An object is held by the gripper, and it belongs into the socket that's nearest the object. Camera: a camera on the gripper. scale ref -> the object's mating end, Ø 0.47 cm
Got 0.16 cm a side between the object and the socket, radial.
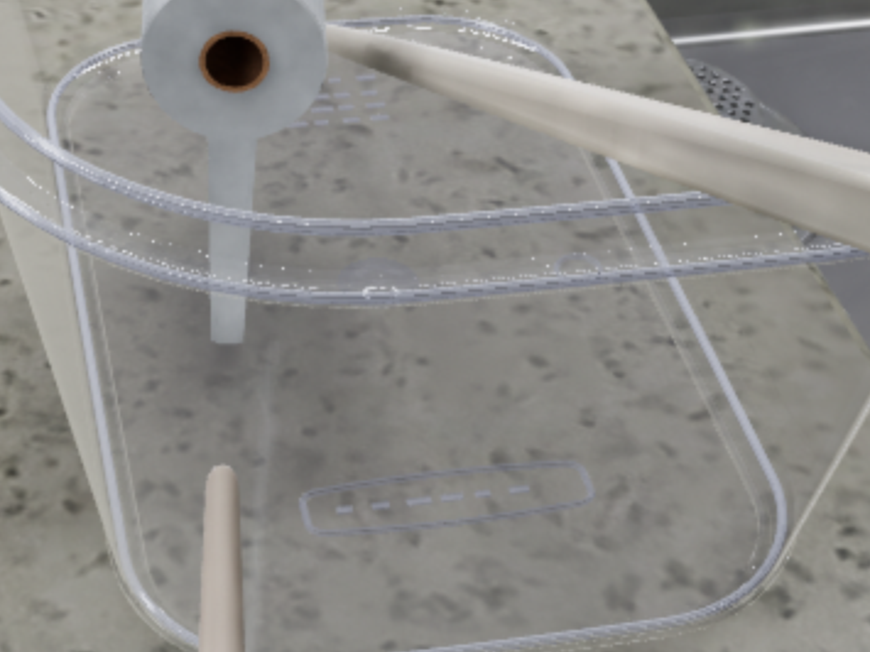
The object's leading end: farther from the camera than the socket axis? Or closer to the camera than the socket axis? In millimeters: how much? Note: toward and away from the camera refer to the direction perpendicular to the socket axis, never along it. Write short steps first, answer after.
Leading end at (222, 470), socket at (234, 61)
Gap along the axis ≈ 77.4 mm
Pushed straight in, it lands at (222, 76)
Its miss has a component of 14.6 px farther from the camera
Scale that way ≈ 6.6 px/mm
Offset = 14.6 / 6.6 = 2.2 mm
Final answer: farther, 2.2 mm
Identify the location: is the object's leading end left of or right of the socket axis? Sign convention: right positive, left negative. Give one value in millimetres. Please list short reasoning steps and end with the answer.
Leading end at (222, 470), socket at (234, 61)
Gap along the axis ≈ 77.4 mm
Pushed straight in, it lands at (222, 76)
Its miss has a component of 12.0 px left
Scale that way ≈ 7.46 px/mm
Offset = 12.0 / 7.46 = 1.6 mm
Final answer: -1.6
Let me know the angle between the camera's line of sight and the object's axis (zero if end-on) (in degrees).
42 degrees
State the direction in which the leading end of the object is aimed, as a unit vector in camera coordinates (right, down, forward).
[-0.04, -0.72, 0.69]
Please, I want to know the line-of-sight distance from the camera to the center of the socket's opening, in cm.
26.4 cm
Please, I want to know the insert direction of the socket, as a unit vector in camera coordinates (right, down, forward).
[-0.04, -0.73, 0.68]
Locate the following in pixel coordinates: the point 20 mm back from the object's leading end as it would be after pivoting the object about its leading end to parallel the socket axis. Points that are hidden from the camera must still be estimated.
(222, 608)
